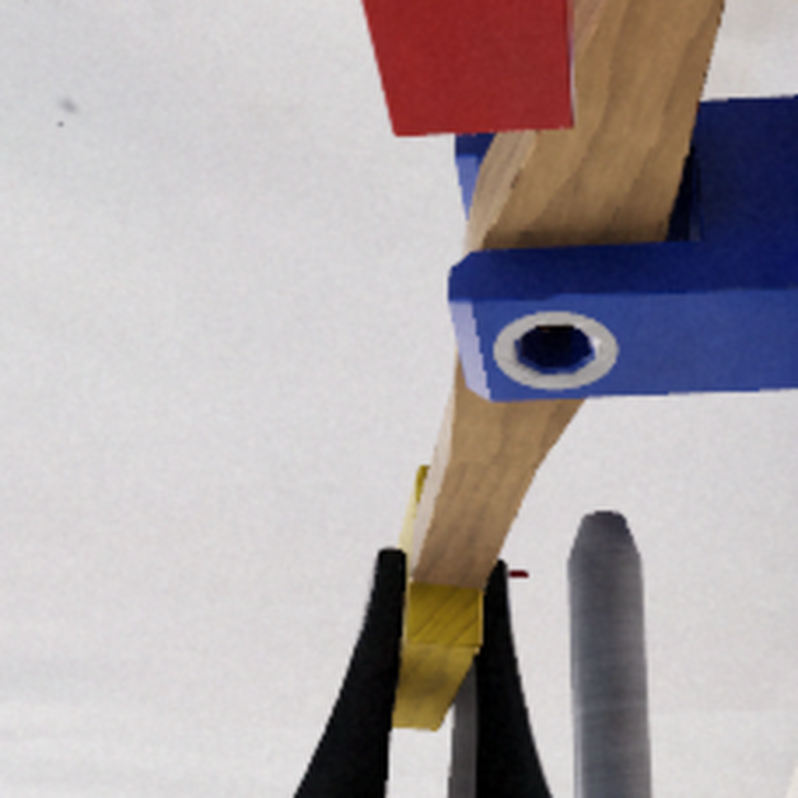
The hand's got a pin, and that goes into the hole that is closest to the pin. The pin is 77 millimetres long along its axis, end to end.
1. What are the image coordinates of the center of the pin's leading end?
(603, 515)
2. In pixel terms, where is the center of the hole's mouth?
(555, 351)
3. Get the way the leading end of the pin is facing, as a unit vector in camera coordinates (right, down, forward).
[-0.03, -0.98, 0.17]
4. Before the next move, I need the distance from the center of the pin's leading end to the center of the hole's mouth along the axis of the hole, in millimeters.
26
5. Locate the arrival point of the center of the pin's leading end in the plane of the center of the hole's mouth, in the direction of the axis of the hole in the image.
(595, 316)
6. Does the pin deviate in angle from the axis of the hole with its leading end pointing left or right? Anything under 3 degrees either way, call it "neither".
neither
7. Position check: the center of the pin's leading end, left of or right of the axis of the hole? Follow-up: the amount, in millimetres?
5 mm right
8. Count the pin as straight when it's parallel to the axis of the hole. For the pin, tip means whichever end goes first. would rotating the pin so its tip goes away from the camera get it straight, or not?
yes
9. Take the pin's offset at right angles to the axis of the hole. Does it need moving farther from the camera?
Yes.
